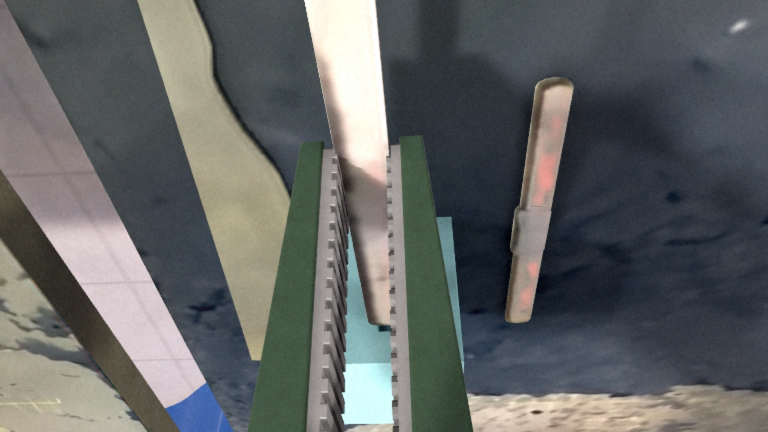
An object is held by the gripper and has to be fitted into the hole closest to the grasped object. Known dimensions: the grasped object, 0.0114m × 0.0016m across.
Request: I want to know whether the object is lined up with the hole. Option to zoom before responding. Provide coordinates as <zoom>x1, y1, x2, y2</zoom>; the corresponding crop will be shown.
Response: <zoom>320, 230, 450, 360</zoom>
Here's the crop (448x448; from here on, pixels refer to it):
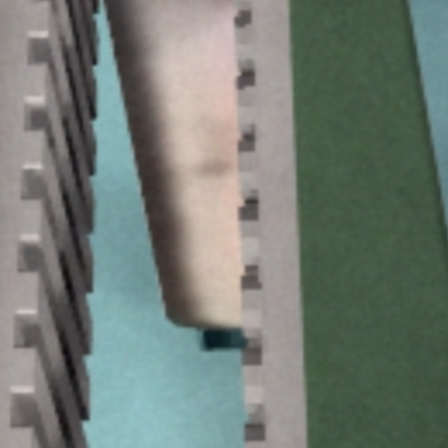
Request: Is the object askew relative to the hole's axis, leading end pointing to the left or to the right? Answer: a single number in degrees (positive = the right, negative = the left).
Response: +1
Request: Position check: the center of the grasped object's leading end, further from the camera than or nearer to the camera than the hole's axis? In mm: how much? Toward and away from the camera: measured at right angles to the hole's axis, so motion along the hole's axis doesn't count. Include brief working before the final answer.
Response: Leading end at (229,323), hole at (265,335)
Gap along the axis ≈ 1.8 mm
Pushed straight in, it lands at (231,334)
Its miss has a component of 4.7 px further from the camera
Scale that way ≈ 9.2 px/mm
Offset = 4.7 / 9.2 = 0.5 mm
Answer: 0.5 mm further
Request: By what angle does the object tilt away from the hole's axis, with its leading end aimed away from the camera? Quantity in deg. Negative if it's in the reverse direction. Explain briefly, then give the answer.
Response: Leading end at (229,323)
30 mm back along its center line: (205,154)
If it were straight, that would be at (207,113)
The difference has a component of 38.4 px nearer to the camera
At about 9.66 px/mm, that's 38.4 / 9.66 = 4.0 mm
Its back end leans asin(4.0 / 30) = 8° that way, so its leading end points further from the camera
Answer: +8
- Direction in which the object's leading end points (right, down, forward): [0.07, 0.59, 0.80]
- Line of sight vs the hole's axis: 34 degrees
